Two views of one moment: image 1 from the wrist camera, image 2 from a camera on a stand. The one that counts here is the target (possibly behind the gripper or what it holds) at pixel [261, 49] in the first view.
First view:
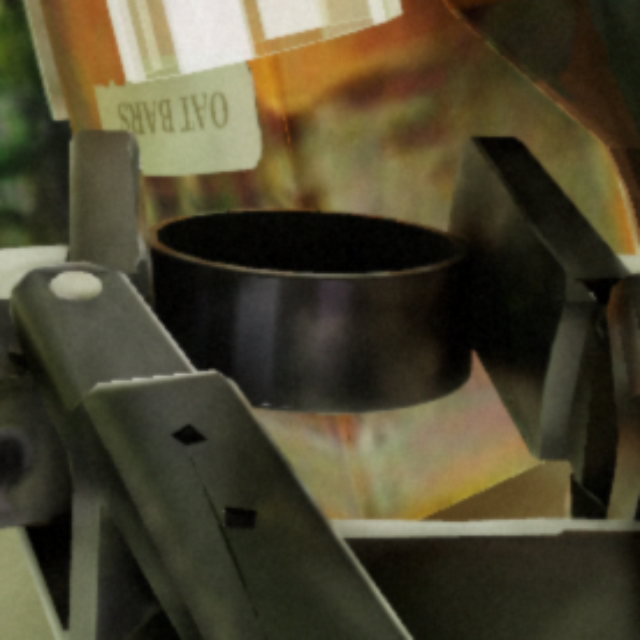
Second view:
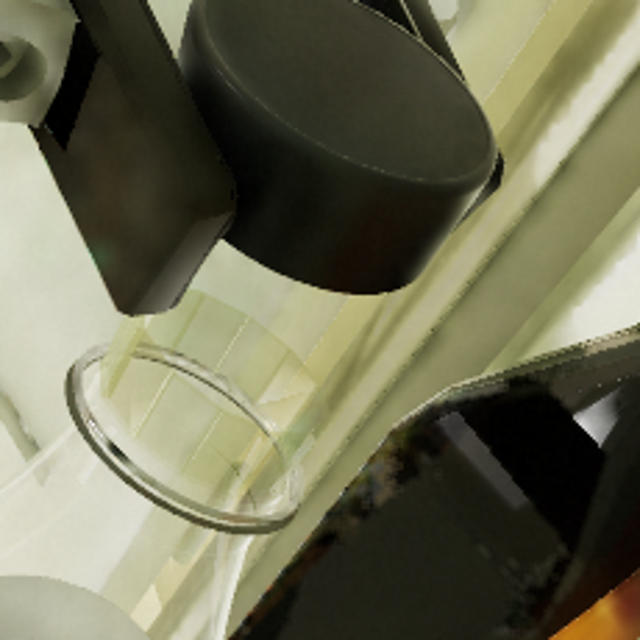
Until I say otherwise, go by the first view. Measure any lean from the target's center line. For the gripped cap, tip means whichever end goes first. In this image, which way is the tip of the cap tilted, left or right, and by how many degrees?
Right, 14 degrees

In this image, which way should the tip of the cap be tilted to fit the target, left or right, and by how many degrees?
Left, 14 degrees

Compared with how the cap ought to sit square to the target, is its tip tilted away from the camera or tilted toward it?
Toward it

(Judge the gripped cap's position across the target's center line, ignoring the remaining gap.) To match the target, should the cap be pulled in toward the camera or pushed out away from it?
Pushed out
